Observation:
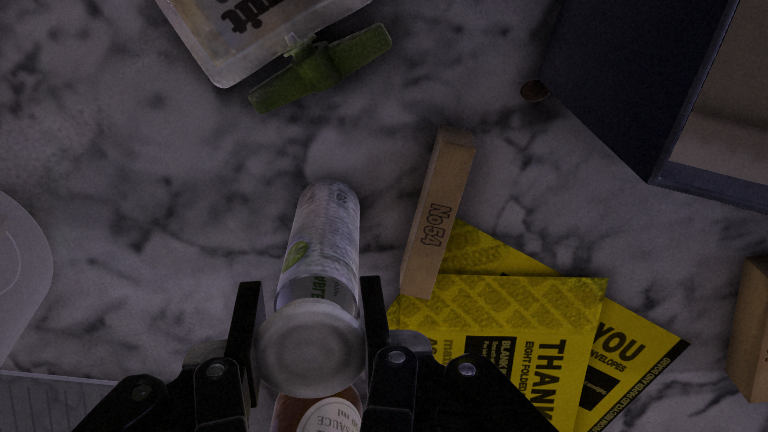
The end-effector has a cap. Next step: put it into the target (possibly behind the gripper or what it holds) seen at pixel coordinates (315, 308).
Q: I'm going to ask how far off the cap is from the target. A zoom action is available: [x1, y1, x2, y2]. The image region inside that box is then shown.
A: [220, 170, 420, 370]
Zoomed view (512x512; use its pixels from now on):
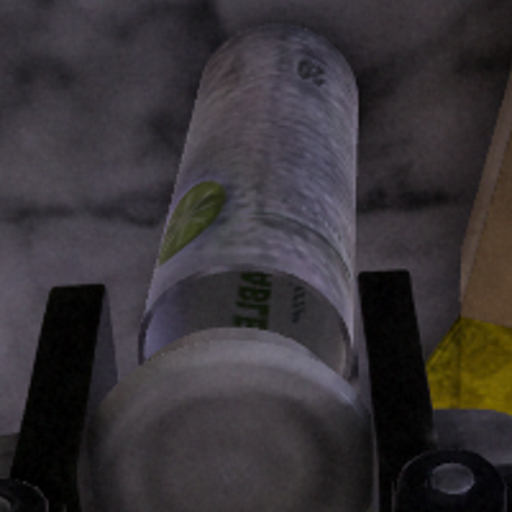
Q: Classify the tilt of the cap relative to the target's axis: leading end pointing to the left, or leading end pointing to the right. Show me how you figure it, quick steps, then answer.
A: Leading end at (233, 418)
10 mm back along its center line: (232, 471)
If it were straight, that would be at (225, 471)
The difference has a component of 6.3 px to the right
At about 8.53 px/mm, that's 6.3 / 8.53 = 0.7 mm
Its back end leans asin(0.7 / 10) = 4° that way, so its leading end points to the left
Answer: Left
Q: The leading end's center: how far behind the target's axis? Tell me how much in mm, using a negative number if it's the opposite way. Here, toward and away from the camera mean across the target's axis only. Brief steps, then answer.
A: Leading end at (233, 418), target at (245, 354)
Gap along the axis ≈ 22.9 mm
Pushed straight in, it lands at (247, 313)
Its miss has a component of 41.7 px toward the viewer
Scale that way ≈ 6.01 px/mm
Offset = 41.7 / 6.01 = 6.9 mm
Answer: -6.9
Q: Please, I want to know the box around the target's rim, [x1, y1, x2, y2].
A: [144, 270, 345, 435]
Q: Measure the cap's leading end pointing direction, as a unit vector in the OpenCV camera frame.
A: [-0.09, -0.46, 0.88]
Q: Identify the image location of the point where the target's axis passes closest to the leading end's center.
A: (230, 462)
